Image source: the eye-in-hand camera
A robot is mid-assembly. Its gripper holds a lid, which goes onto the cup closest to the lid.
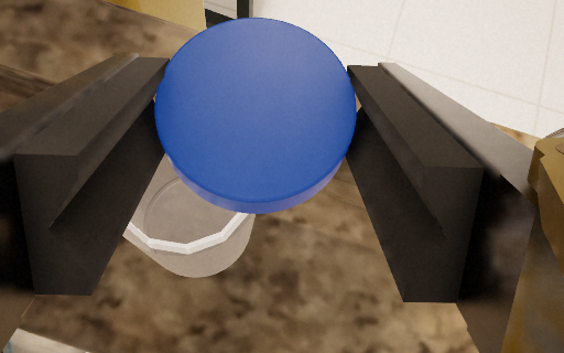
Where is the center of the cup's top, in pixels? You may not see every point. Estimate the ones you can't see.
[182, 176]
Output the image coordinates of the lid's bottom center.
[256, 122]
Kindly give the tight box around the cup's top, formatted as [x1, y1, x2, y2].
[108, 110, 254, 248]
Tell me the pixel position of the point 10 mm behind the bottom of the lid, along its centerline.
[256, 104]
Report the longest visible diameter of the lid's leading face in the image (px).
188 px
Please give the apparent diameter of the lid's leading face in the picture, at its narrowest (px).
173 px
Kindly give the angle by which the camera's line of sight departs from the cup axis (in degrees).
20°
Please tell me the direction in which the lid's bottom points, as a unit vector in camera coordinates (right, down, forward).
[-0.05, 0.30, 0.95]
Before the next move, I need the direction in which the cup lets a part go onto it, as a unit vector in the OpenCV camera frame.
[-0.07, 0.32, 0.94]
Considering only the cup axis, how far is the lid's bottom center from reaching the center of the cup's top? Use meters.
0.0195 m
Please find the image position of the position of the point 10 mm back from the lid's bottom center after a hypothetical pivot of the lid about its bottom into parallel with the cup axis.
[257, 103]
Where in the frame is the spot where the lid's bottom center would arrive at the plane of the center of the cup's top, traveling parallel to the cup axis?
[254, 151]
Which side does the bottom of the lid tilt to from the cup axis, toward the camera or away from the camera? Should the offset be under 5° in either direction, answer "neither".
neither
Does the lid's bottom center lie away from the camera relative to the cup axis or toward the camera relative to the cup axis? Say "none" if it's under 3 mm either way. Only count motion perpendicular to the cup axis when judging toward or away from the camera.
Away
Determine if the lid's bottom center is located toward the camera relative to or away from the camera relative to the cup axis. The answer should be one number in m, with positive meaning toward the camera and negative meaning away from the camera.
-0.0047
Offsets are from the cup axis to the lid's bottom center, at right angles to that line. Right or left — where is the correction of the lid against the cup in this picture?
Left
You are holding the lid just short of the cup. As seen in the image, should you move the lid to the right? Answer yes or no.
No
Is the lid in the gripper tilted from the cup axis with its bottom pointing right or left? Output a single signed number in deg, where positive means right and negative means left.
1
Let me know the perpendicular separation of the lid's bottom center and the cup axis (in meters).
0.0209 m
